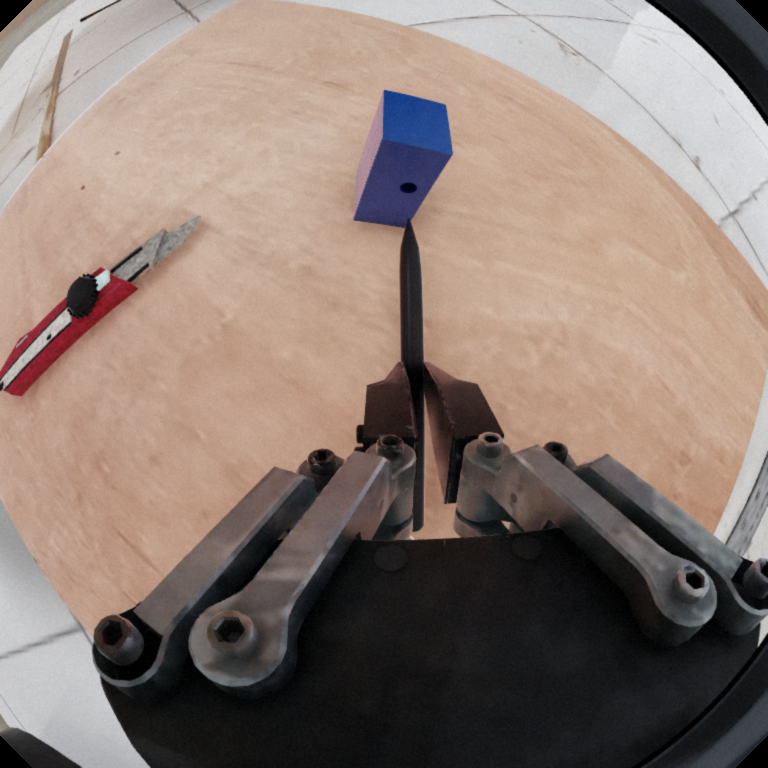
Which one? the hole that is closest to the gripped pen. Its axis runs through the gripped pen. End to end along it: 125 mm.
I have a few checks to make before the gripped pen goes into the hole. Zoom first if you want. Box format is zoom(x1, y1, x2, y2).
zoom(330, 140, 460, 270)
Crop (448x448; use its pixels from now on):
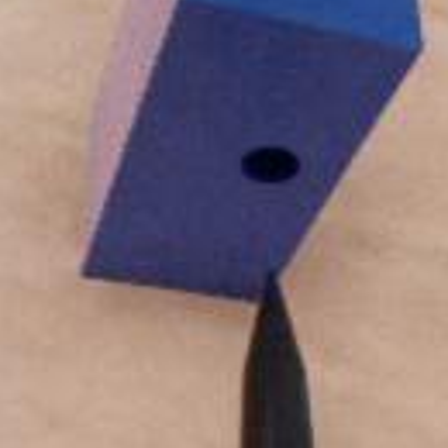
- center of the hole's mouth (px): [270, 165]
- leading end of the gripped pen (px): [270, 270]
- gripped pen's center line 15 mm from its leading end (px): [274, 382]
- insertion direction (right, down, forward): [0.01, -0.99, 0.14]
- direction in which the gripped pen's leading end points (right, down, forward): [-0.01, -1.00, 0.03]
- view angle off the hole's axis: 50 degrees
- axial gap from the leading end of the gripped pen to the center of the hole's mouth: 15 mm
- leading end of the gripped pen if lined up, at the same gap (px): [272, 261]
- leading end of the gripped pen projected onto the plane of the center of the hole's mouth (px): [268, 174]
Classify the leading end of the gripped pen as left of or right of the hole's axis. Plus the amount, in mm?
0 mm
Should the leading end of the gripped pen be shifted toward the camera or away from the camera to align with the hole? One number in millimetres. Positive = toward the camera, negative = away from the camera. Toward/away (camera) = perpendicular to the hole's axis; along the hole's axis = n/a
2
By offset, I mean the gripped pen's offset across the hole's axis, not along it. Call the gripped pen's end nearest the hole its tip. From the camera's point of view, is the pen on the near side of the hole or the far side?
The far side.
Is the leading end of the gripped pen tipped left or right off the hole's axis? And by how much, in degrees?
1 degree left
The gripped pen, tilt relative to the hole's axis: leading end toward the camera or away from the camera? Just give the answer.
toward
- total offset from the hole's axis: 2 mm
